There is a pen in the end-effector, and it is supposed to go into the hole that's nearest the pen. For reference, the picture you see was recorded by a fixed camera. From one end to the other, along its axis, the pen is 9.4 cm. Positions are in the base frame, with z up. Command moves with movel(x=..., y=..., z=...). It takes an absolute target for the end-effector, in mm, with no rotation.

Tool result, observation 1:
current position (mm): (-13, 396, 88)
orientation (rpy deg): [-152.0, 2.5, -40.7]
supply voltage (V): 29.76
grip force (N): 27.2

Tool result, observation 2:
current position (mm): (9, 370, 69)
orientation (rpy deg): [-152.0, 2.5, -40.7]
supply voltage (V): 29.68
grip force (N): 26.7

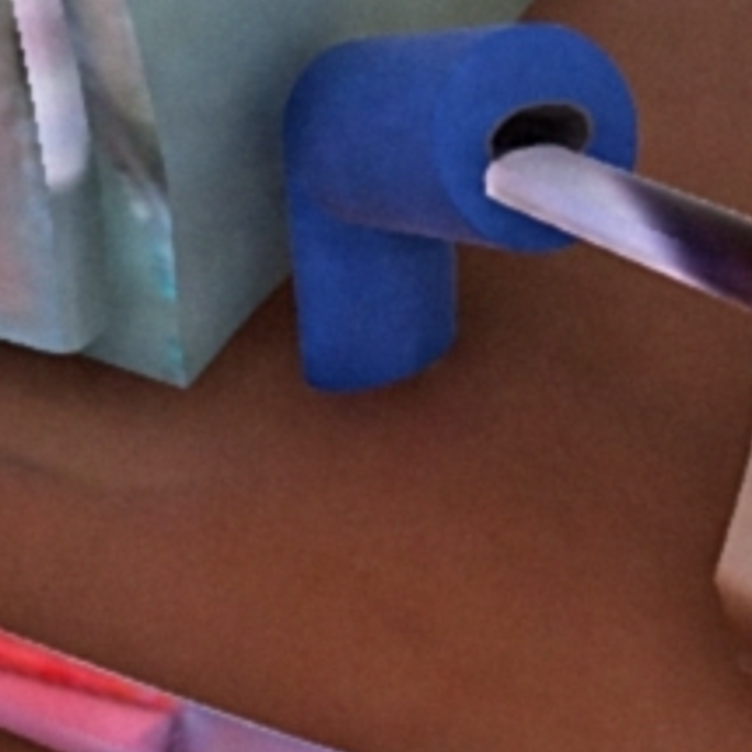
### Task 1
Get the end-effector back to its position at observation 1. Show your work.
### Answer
Now at (9, 370, 69)
Move by (-22, 26, 19)
x: 9 - 22 = -13
y: 370 + 26 = 396
z: 69 + 19 = 88
Answer: movel(x=-13, y=396, z=88)
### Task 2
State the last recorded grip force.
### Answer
26.7 N
